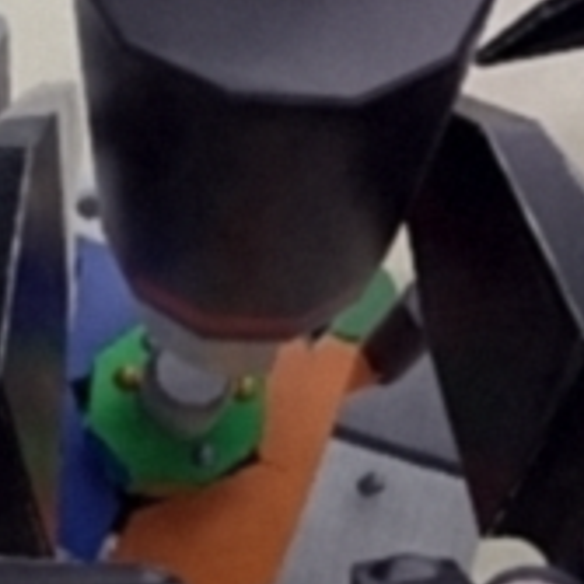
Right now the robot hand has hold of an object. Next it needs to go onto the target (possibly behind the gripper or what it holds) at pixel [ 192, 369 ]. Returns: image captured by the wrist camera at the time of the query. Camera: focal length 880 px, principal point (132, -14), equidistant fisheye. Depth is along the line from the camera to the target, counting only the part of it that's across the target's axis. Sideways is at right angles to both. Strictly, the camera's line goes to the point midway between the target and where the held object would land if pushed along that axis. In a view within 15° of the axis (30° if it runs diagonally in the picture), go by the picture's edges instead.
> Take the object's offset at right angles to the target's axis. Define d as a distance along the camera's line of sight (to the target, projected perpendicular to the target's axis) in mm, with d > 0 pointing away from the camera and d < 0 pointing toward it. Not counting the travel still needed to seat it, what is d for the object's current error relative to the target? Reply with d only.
7.0
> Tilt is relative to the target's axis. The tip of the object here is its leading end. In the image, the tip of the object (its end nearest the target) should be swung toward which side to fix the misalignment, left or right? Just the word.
left
